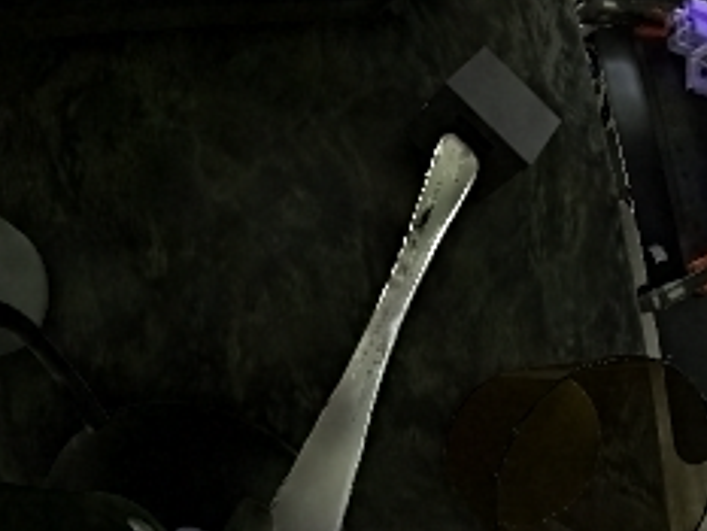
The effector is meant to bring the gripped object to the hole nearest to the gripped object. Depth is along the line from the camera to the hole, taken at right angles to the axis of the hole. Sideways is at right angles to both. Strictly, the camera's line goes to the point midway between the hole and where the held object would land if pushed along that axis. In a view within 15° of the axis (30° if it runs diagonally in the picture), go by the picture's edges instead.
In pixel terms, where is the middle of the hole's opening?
[475, 133]

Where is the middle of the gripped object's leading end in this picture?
[463, 144]

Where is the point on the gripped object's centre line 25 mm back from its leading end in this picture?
[448, 179]

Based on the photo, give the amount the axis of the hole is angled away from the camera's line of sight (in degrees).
46

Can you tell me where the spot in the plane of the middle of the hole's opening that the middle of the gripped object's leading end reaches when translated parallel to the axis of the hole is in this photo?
[477, 128]

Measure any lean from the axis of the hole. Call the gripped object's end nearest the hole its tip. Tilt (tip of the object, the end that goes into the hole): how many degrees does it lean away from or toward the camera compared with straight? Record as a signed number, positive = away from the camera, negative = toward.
12°

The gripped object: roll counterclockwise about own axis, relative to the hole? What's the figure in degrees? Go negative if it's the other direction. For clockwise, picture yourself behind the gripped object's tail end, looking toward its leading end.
-7

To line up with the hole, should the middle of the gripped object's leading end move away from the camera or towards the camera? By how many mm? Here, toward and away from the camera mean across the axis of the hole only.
3.1 mm away

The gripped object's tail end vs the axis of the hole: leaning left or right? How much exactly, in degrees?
11° right

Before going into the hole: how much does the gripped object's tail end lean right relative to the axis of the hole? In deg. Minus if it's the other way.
11
